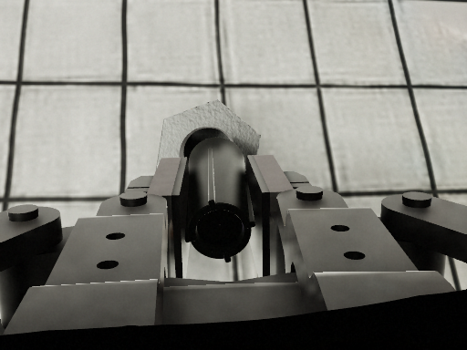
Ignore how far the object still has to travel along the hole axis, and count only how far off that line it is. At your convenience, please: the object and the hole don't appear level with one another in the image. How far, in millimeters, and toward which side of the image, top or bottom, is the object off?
Toward the bottom, 2 mm
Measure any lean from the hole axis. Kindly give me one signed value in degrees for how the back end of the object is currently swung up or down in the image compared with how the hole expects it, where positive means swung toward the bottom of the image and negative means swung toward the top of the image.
+18.1°
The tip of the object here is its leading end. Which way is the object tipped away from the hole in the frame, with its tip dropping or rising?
rising
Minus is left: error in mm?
2 mm
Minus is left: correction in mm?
-2 mm
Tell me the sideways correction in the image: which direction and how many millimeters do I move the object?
Left, 2 mm
